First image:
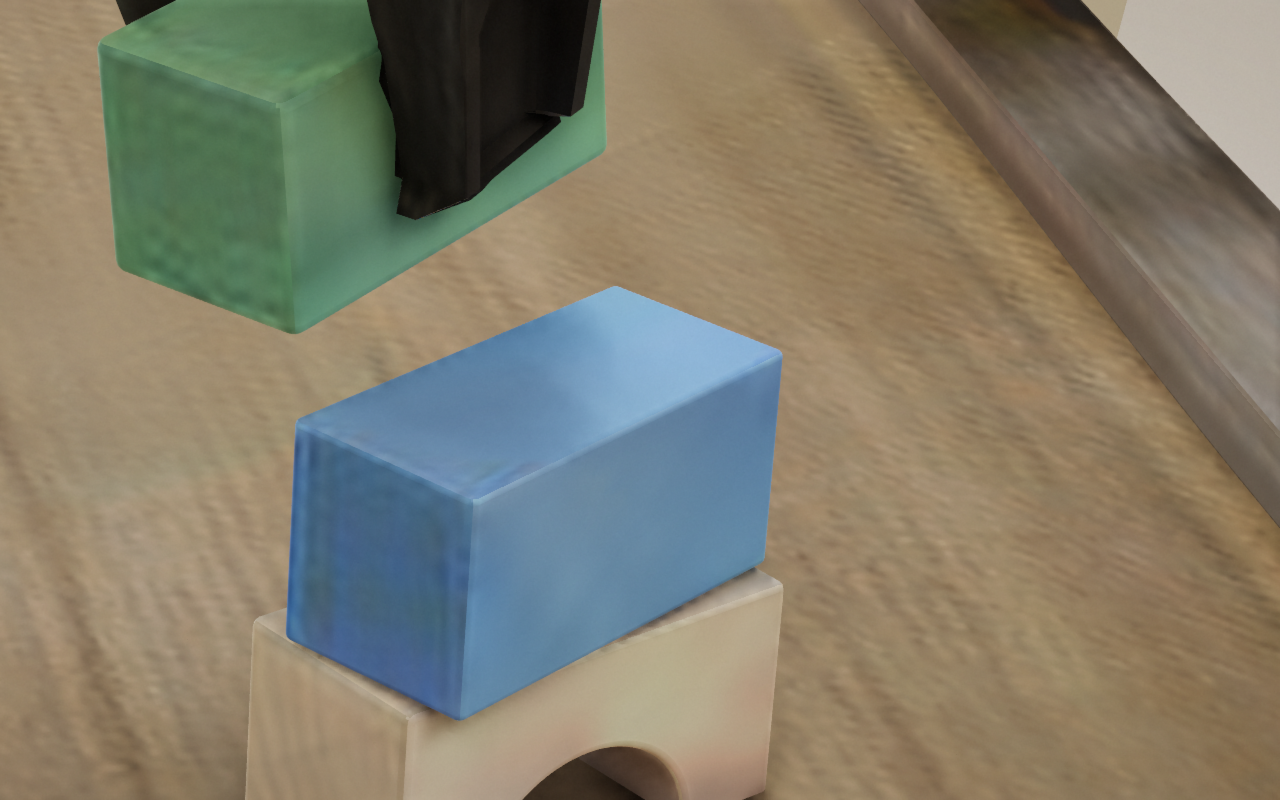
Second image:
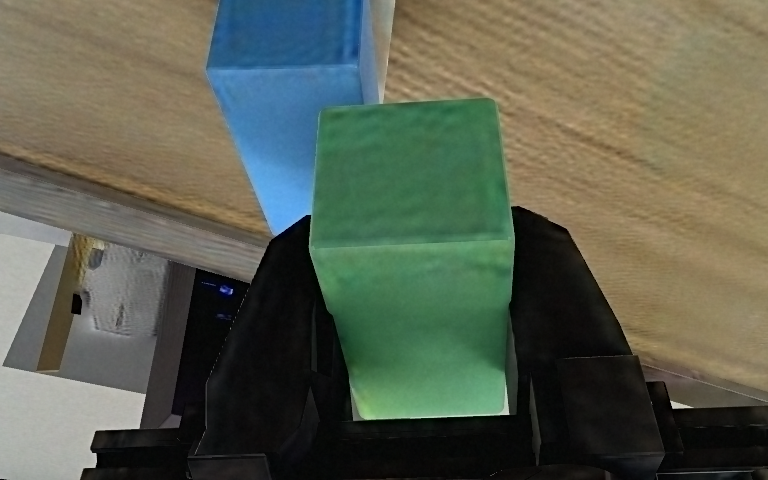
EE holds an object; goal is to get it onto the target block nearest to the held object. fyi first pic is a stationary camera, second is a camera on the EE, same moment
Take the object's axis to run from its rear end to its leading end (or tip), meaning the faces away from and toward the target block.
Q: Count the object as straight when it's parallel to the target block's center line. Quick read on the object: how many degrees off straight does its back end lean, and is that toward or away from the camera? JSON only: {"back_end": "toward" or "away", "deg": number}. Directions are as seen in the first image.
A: {"back_end": "toward", "deg": 3.6}
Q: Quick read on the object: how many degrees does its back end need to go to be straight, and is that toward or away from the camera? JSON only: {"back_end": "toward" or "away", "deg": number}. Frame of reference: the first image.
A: {"back_end": "away", "deg": 3.6}
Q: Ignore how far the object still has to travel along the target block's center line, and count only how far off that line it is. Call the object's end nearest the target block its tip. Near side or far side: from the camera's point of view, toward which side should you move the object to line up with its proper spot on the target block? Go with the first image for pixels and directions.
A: Near side
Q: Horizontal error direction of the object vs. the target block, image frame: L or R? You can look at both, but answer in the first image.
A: L
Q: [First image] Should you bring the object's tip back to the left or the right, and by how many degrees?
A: The left, 5.7°
